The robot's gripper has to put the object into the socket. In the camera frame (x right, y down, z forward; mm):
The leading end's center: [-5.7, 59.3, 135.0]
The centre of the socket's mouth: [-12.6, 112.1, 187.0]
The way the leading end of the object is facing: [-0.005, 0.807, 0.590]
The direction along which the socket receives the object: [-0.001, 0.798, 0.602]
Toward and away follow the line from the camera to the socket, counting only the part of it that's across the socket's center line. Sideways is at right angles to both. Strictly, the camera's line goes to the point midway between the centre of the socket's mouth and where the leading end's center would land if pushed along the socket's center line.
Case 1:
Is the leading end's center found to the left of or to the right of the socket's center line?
Right

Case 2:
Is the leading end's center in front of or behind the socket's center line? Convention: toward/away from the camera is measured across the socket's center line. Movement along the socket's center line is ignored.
In front

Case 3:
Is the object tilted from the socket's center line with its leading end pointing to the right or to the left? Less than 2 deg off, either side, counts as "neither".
neither

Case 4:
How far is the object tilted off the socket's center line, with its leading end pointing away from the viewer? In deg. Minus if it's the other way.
-1
